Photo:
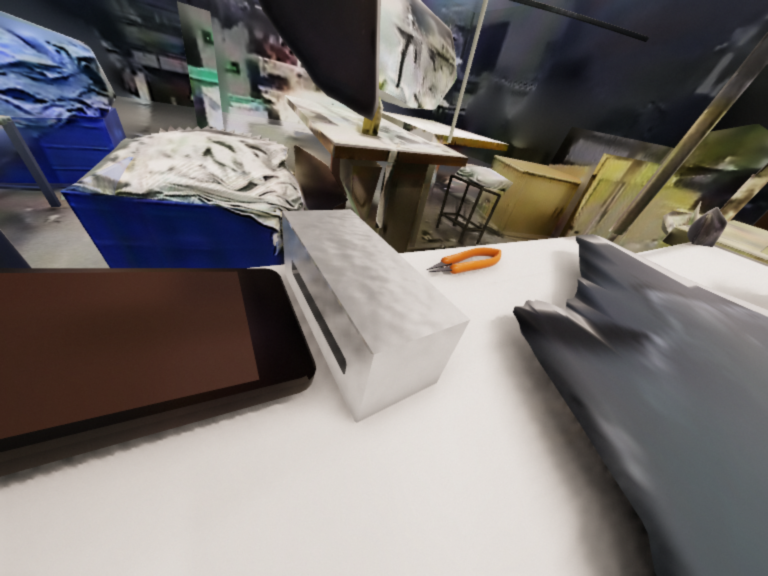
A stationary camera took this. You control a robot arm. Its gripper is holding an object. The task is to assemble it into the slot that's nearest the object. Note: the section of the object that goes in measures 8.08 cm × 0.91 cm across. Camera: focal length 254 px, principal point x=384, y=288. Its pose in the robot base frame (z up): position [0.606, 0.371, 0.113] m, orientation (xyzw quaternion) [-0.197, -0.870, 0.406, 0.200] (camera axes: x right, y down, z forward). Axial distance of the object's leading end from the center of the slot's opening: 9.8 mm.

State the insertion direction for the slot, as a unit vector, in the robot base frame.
[-1.00, 0.00, 0.00]
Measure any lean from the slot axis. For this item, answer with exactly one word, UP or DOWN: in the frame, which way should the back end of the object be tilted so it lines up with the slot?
DOWN
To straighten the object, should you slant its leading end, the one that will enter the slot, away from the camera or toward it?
toward
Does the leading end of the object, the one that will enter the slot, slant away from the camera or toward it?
away
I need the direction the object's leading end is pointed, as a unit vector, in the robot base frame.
[-0.99, 0.02, -0.15]
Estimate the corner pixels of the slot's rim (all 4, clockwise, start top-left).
x=291, y=258, x=347, y=361, x=344, y=376, x=291, y=272
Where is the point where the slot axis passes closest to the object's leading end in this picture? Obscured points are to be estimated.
x=294, y=311
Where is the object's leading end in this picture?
x=294, y=317
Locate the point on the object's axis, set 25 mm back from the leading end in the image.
x=238, y=323
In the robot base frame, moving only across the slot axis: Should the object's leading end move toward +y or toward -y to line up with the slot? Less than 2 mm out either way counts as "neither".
neither
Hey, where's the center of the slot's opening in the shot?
x=313, y=307
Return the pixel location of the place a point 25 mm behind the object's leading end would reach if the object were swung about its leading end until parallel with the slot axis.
x=239, y=330
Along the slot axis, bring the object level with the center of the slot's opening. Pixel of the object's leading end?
x=313, y=312
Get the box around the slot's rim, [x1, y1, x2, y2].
[291, 258, 347, 376]
